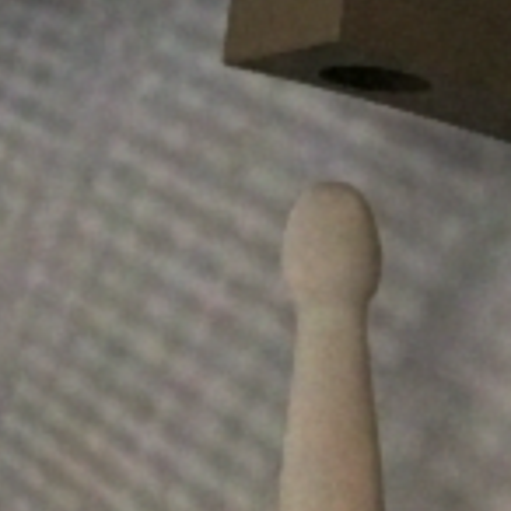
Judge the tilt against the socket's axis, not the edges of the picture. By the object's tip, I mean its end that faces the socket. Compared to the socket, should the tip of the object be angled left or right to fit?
Right.
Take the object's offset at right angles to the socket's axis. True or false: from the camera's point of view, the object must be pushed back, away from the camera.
False
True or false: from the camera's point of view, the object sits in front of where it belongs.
False
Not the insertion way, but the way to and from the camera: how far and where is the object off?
8.2 mm too far from the camera
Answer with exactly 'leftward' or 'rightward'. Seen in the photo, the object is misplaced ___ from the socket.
leftward
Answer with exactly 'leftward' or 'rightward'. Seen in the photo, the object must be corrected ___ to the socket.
rightward
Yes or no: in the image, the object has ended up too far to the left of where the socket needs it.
Yes
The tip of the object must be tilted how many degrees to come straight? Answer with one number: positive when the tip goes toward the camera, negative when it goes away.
+4°
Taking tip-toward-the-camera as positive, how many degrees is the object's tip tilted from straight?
-4 degrees
